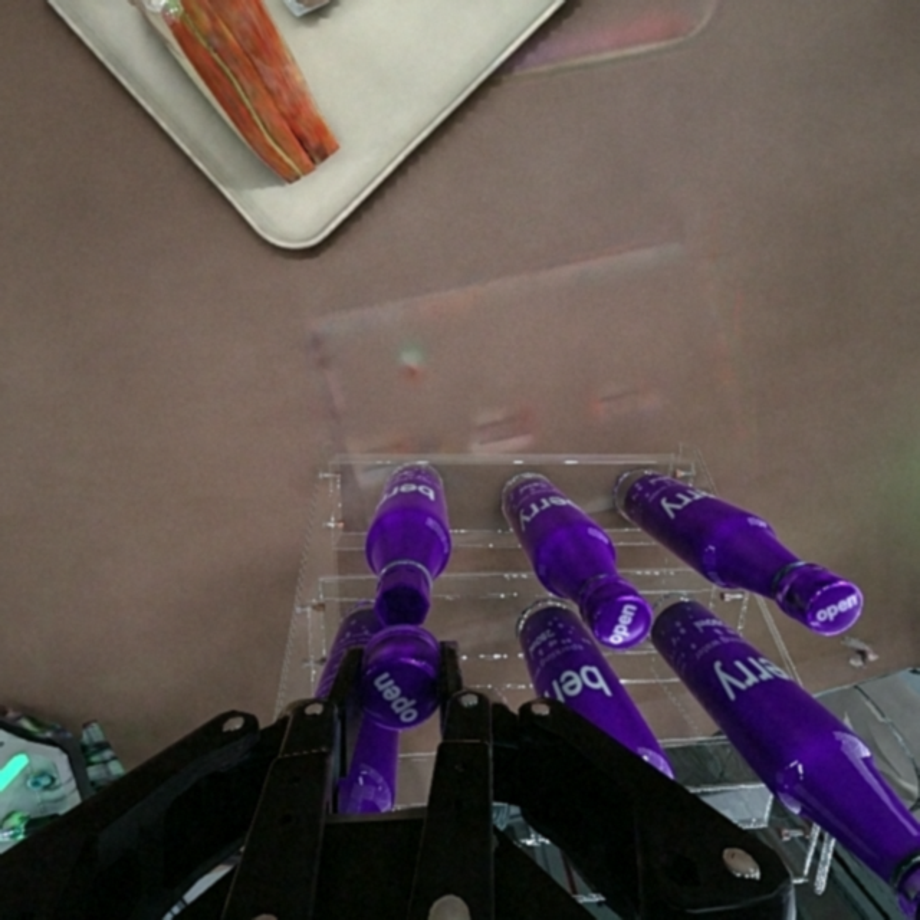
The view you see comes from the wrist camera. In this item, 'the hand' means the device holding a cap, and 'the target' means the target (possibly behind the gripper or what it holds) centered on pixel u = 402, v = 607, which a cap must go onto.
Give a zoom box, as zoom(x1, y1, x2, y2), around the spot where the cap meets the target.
zoom(290, 540, 510, 760)
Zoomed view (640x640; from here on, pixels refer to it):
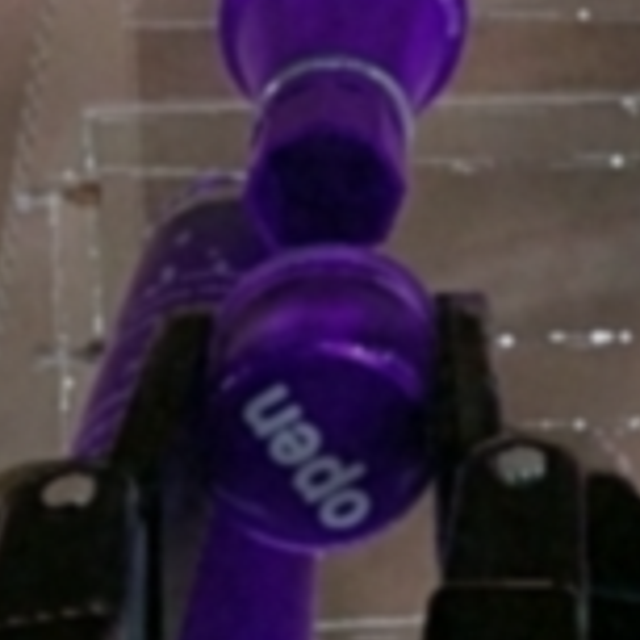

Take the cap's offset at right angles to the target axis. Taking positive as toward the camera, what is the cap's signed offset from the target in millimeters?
-4.1 mm

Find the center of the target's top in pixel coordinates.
(325, 194)

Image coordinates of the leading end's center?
(328, 349)

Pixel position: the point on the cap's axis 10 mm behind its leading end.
(322, 405)

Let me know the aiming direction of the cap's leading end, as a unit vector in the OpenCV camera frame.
[-0.07, -0.19, 0.98]

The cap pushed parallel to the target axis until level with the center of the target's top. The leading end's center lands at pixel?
(339, 220)

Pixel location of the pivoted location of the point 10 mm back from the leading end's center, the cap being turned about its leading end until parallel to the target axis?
(323, 407)
